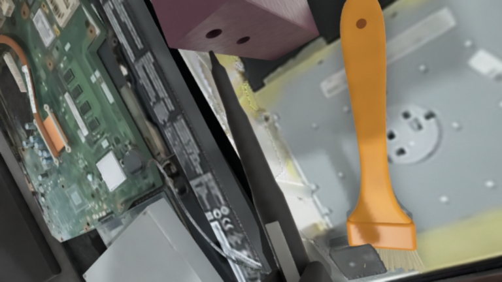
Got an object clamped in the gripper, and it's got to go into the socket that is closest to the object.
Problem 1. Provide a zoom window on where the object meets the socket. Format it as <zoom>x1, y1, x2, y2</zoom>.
<zoom>150, 10, 310, 170</zoom>
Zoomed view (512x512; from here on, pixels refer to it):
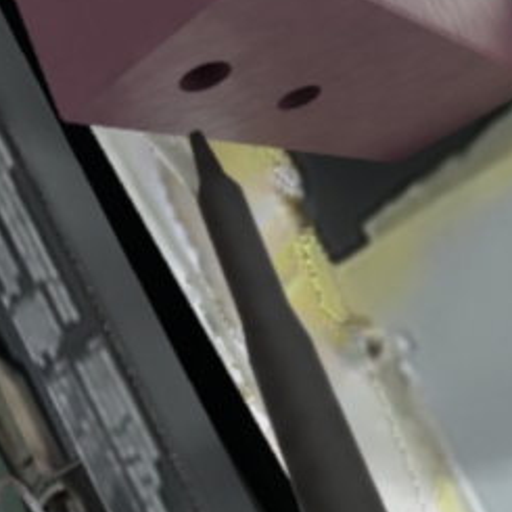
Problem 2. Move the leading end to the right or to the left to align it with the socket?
right
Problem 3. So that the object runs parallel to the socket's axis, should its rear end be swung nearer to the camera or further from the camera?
further
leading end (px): [195, 134]
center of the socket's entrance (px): [205, 77]
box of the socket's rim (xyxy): [178, 61, 231, 91]
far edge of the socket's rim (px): [209, 88]
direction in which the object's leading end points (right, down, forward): [-0.37, -0.92, 0.12]
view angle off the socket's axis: 67°
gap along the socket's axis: 4.9 mm
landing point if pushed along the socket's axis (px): [177, 88]
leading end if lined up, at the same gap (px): [222, 122]
